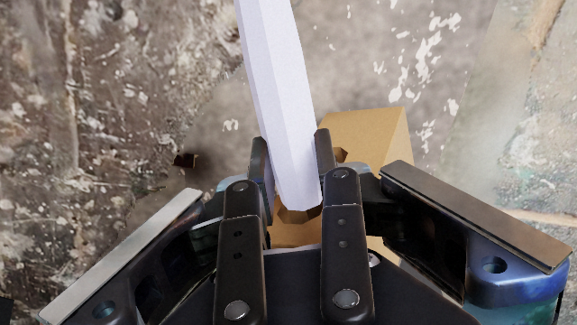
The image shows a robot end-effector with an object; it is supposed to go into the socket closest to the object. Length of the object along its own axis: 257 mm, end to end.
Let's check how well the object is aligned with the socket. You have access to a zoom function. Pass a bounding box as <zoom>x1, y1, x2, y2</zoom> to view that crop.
<zoom>160, 0, 410, 250</zoom>
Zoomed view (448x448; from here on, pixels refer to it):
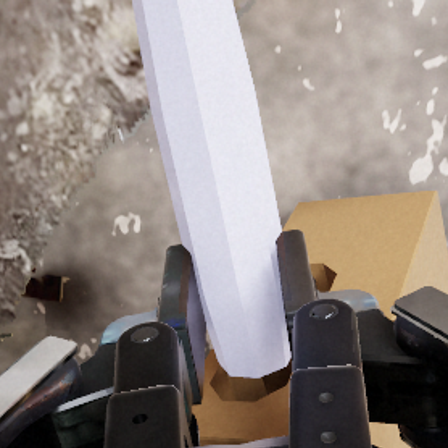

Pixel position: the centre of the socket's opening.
(252, 372)

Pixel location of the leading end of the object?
(256, 355)

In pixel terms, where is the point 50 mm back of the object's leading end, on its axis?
(218, 173)

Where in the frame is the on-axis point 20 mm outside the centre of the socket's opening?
(232, 314)

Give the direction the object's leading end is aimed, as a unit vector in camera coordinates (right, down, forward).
[0.19, 0.86, 0.46]

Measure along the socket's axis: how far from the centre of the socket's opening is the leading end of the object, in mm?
11 mm

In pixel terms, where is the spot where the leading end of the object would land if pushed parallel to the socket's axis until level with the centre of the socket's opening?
(268, 389)

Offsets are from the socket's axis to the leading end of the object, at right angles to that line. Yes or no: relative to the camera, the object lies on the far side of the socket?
No

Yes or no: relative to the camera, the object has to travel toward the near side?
No

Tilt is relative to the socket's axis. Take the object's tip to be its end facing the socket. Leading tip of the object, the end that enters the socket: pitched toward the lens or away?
Toward the lens

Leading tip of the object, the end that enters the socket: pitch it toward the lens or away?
Away

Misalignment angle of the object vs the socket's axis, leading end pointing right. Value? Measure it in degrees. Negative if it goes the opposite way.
-6

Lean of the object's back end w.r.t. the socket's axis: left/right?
right
